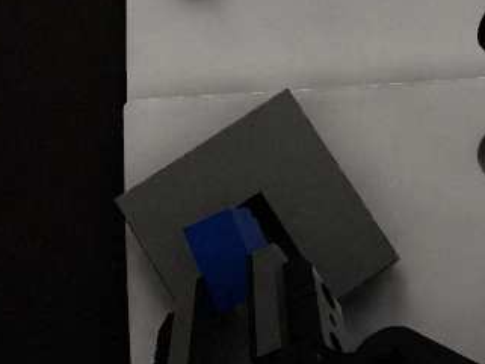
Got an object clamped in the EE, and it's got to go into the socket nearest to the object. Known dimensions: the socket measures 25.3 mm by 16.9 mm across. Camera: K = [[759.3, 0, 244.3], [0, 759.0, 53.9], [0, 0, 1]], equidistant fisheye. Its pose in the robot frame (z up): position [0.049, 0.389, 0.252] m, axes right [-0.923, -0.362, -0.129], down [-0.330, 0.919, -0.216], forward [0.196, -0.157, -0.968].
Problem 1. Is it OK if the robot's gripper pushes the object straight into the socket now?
No. Swing the object's rear end 9.3° right, pivoting on its leading end. Roll it 9.0° counterclockwise, as seen from its rear end. Then guide it straight in.
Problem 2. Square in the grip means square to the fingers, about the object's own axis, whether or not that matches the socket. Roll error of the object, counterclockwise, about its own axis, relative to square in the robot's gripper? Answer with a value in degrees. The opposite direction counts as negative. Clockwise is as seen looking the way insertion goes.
-1.1
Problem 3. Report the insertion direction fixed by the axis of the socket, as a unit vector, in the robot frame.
[0.00, 0.00, -1.00]
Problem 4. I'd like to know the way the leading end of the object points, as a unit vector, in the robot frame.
[-0.14, -0.08, -0.99]
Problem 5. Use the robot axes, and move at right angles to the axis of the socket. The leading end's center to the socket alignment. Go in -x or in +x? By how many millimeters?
+x, 0.8 mm
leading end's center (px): (254, 253)
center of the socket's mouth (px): (259, 246)
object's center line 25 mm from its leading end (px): (224, 260)
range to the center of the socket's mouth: 21.1 cm
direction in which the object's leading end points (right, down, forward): [0.29, 0.19, 0.94]
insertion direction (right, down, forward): [0.13, 0.22, 0.97]
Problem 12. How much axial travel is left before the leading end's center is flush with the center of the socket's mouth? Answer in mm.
Hard to tell when looking along the axis: probably 0 to 18 mm. A look from the side would help.
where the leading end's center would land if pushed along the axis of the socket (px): (260, 251)
